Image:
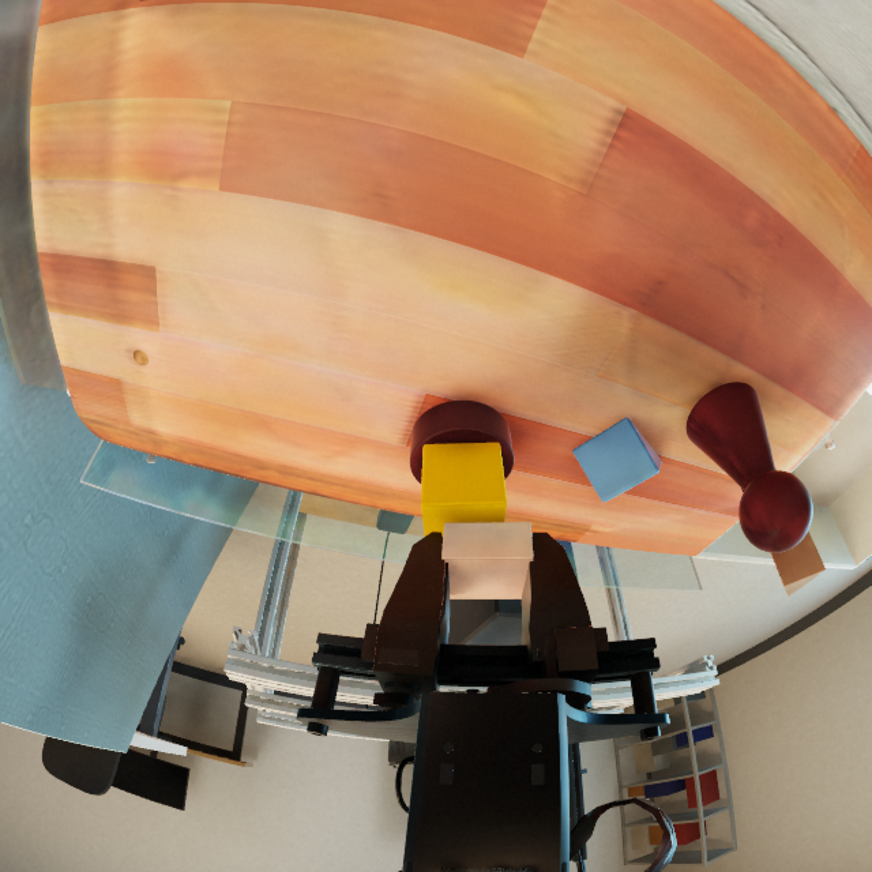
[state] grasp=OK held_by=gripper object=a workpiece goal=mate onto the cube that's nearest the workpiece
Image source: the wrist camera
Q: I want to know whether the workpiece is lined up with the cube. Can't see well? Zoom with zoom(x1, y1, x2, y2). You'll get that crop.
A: zoom(350, 410, 610, 670)
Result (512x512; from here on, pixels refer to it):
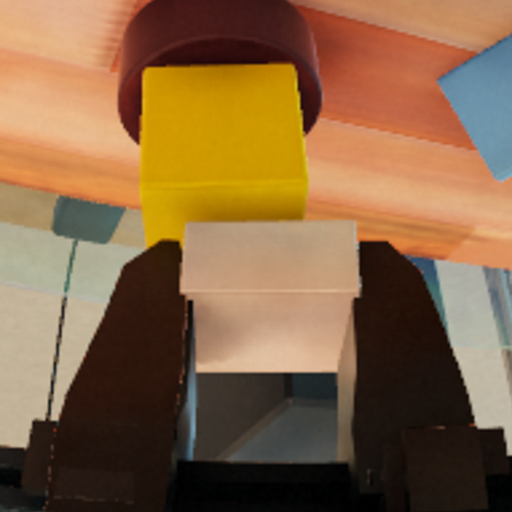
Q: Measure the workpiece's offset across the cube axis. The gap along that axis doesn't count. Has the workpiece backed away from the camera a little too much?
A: Yes
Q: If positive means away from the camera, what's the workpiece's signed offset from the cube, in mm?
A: +5.0 mm
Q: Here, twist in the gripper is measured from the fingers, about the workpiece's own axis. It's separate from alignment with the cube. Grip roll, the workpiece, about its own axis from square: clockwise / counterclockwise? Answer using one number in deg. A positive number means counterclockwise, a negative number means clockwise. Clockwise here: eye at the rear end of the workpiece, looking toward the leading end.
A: +2
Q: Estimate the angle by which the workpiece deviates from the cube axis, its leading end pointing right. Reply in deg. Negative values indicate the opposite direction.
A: +4
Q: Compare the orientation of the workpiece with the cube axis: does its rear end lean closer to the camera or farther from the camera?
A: closer
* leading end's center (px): (270, 267)
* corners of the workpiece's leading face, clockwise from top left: (184, 220), (355, 218), (344, 306), (196, 307)
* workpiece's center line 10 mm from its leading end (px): (270, 315)
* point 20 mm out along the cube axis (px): (227, 334)
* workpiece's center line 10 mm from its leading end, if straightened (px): (273, 316)
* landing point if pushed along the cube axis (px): (268, 245)
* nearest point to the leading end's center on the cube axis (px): (224, 255)
